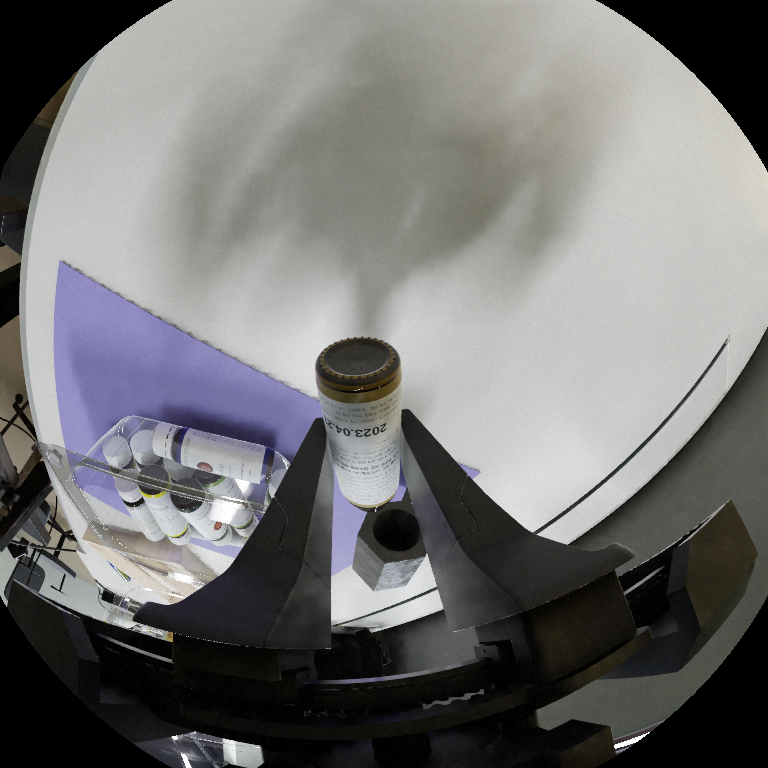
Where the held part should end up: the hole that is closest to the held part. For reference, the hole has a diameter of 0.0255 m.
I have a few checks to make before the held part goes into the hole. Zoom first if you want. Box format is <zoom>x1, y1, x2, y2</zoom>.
<zoom>190, 290, 500, 600</zoom>
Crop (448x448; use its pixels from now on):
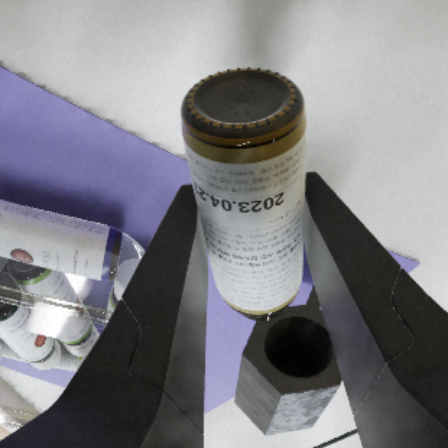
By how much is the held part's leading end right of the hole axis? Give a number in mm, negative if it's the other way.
-16.3
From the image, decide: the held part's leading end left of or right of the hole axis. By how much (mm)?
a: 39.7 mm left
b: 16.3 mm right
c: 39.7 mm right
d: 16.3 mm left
d
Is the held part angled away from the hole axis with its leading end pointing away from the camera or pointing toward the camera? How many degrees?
Away, 7°
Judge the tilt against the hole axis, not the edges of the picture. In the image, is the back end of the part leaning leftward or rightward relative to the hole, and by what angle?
Leftward, 8°
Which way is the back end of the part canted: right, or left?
It's canted left.
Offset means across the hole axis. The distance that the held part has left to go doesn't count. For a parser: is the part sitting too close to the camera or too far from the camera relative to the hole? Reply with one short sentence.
It is too close to the camera.
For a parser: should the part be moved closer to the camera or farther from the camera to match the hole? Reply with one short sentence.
It should be moved farther from the camera.
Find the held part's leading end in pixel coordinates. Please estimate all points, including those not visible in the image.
(260, 297)
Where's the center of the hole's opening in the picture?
(299, 345)
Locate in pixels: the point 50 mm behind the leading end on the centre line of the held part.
(248, 174)
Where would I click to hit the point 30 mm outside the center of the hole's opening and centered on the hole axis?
(316, 300)
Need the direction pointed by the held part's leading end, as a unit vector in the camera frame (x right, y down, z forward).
[0.02, 0.78, 0.62]
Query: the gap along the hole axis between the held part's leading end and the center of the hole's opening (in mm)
32.5 mm
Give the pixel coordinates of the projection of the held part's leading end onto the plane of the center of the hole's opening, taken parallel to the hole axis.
(251, 347)
